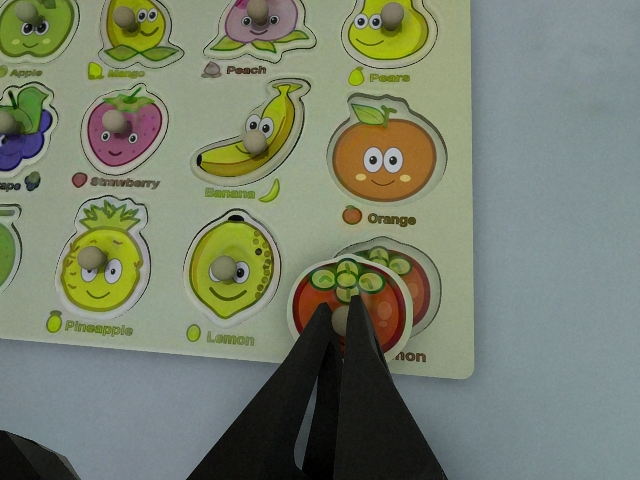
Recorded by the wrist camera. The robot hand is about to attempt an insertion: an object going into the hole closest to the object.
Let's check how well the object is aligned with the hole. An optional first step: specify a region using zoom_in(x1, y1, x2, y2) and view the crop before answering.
zoom_in(160, 120, 500, 460)
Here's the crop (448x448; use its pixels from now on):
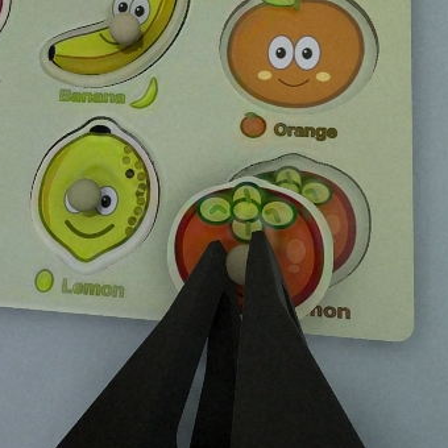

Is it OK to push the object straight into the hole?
Not yet. Swing the object's back end 11 degrees right and 6 degrees up in the image, pivoting on its leading end. Move the object 15 mm right and 9 mm up in the image. Then guide it straight in.

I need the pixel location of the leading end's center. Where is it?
(248, 250)

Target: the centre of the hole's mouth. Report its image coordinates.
(291, 223)

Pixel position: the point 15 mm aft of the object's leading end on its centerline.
(236, 257)

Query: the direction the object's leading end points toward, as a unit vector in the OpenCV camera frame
[0.30, 0.07, 0.95]

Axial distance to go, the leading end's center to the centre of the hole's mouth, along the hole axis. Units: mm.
Can't tell exactly when looking along the axis: probably 6 to 23 mm. A side view would help.

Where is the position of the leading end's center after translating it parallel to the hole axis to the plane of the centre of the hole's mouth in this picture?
(249, 250)

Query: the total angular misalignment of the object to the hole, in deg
13 degrees
